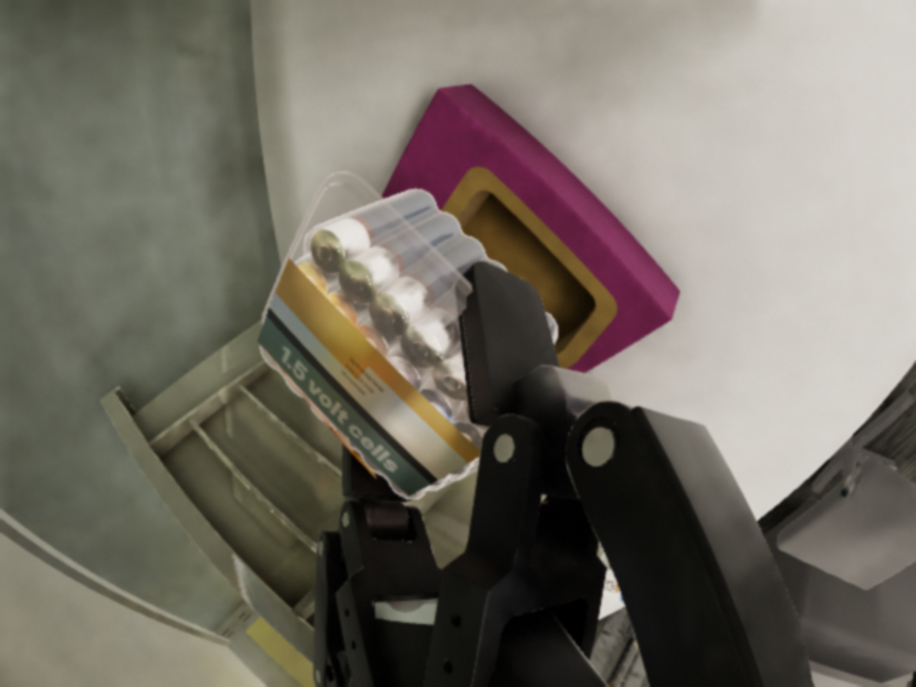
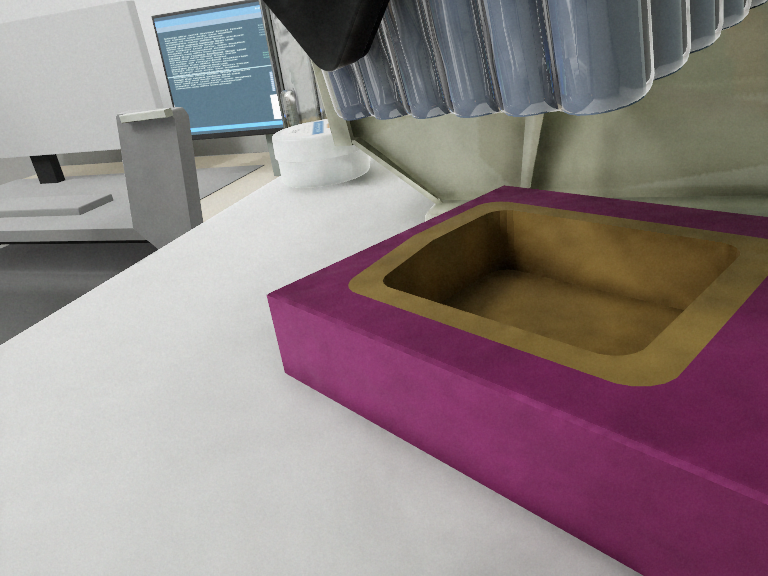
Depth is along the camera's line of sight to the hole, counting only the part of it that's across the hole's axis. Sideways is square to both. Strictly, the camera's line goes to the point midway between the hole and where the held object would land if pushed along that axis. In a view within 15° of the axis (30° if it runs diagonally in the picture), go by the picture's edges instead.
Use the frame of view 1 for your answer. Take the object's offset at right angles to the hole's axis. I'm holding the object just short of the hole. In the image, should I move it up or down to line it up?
down

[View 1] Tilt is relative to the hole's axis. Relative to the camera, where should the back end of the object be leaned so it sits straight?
Away from the camera

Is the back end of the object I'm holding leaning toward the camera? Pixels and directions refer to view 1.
Yes.

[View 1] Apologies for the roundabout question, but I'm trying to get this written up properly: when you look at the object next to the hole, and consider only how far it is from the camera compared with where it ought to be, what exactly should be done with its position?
Move it farther from the camera
